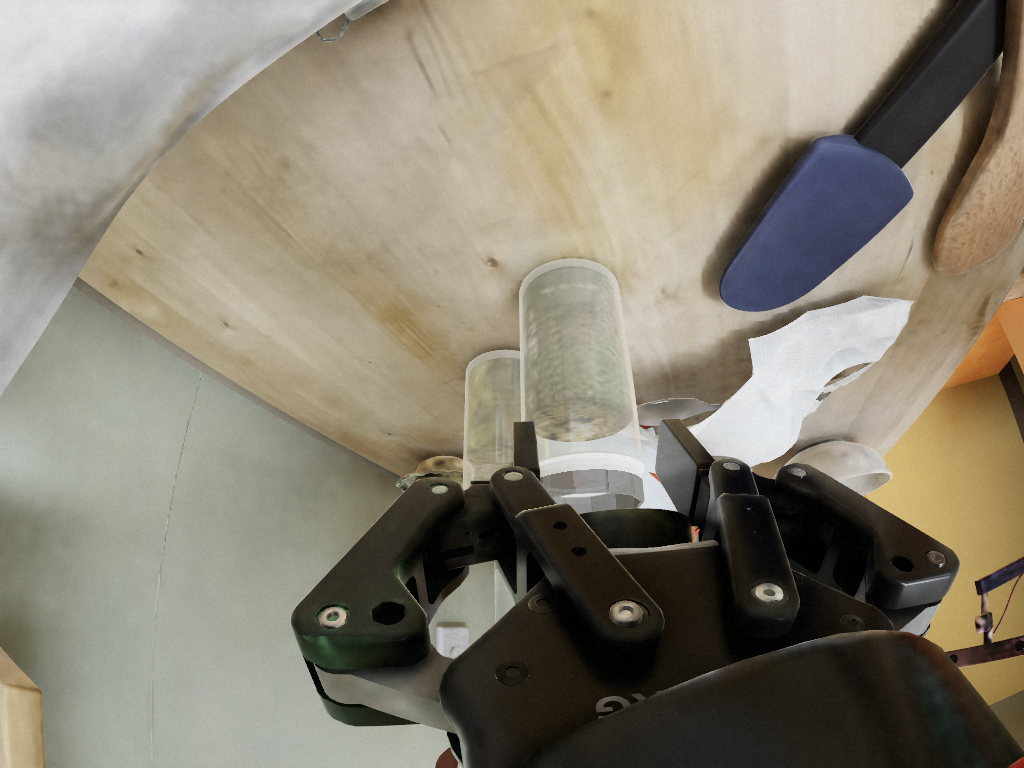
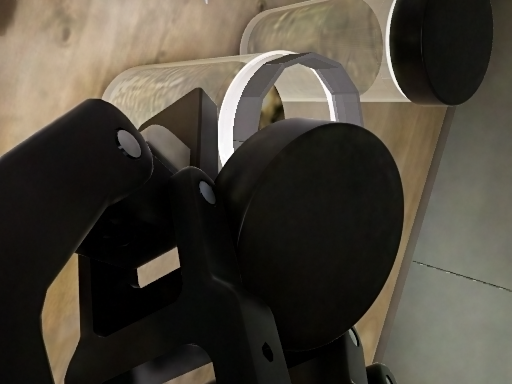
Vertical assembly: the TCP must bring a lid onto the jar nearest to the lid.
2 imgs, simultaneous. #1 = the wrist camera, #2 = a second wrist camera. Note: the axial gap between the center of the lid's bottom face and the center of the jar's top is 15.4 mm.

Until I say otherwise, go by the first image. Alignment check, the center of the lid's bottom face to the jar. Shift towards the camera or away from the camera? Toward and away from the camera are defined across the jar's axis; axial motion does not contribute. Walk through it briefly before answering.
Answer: The first image: leading end at (609, 532), jar at (584, 508)
The second image: leading end at (291, 225), jar at (314, 135)
Let g be the gap along the axis, d the offset away from the first image's camera, and s the offset to the right in the first image
s ≈ 7.6 mm
In the first image it looks 8.1 mm out along the axis: 0.97 g + 0.24 d = 8.1
In the second image it looks 21.5 mm across the axis (down is positive): -0.88 d - 0.47 s = 21.5
Solving: g = 15.4 mm, d = -28.5 mm
Answer: Away

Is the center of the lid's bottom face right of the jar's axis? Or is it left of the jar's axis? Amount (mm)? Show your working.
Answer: Leading end at (609, 532), jar at (584, 508)
Gap along the axis ≈ 15.4 mm
Pushed straight on, it lands at (605, 485)
Its miss has a component of 22.0 px right
Scale that way ≈ 2.89 px/mm
Offset = 22.0 / 2.89 = 7.6 mm
Answer: Right, 7.6 mm

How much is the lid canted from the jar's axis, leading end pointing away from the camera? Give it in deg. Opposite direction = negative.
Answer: 3
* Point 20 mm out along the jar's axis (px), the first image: (588, 561)
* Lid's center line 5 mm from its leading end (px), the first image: (610, 548)
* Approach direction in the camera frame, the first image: [-0.02, -0.88, 0.48]
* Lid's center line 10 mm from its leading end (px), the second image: (321, 237)
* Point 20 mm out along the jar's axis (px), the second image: (371, 139)
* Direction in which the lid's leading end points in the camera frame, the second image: [-0.59, -0.20, 0.78]
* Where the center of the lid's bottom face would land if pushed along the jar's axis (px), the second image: (251, 213)

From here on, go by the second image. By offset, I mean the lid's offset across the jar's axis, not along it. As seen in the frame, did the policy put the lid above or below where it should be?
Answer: Below
